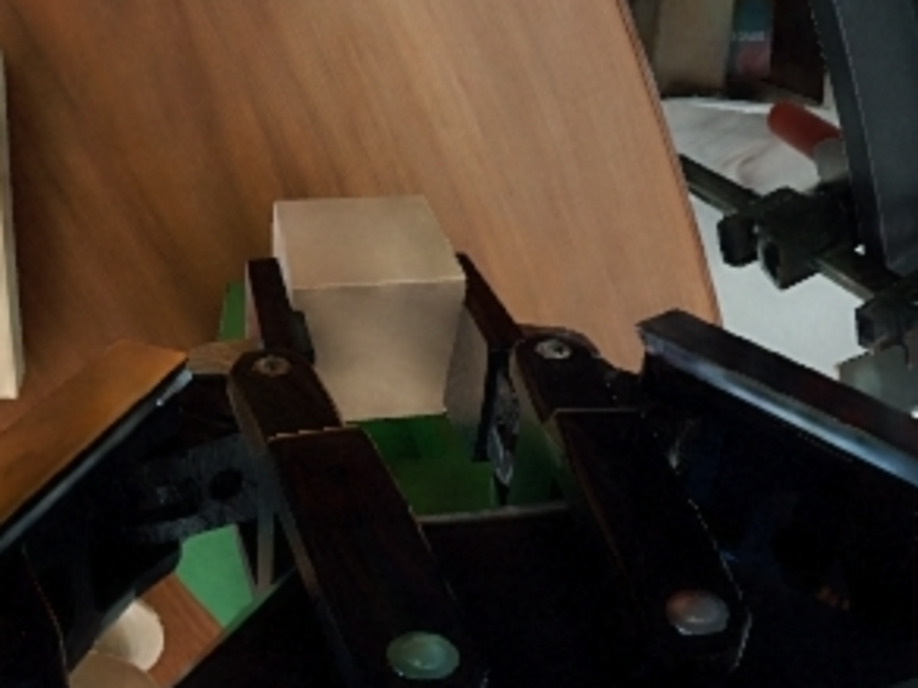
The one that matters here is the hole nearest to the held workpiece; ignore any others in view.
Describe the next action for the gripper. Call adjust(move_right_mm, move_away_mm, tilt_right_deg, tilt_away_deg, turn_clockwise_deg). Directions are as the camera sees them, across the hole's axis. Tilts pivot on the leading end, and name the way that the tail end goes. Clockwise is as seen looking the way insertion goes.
adjust(-0.1, 7.9, -1, 10, 1)
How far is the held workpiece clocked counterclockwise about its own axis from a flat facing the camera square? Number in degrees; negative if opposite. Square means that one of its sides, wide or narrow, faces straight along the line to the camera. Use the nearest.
13.1
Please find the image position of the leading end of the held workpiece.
(353, 369)
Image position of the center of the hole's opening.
(349, 415)
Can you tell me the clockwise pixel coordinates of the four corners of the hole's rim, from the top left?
(261, 376), (410, 371), (449, 457), (275, 465)
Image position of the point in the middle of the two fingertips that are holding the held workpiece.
(353, 304)
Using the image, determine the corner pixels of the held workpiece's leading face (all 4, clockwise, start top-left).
(269, 327), (409, 320), (445, 415), (286, 426)
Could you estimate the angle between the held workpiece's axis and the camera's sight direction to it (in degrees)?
52.1
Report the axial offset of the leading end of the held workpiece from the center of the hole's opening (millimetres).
14.6
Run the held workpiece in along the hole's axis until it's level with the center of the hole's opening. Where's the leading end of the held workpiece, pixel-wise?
(348, 436)
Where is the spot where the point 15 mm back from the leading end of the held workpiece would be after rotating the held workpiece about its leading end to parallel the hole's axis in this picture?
(358, 295)
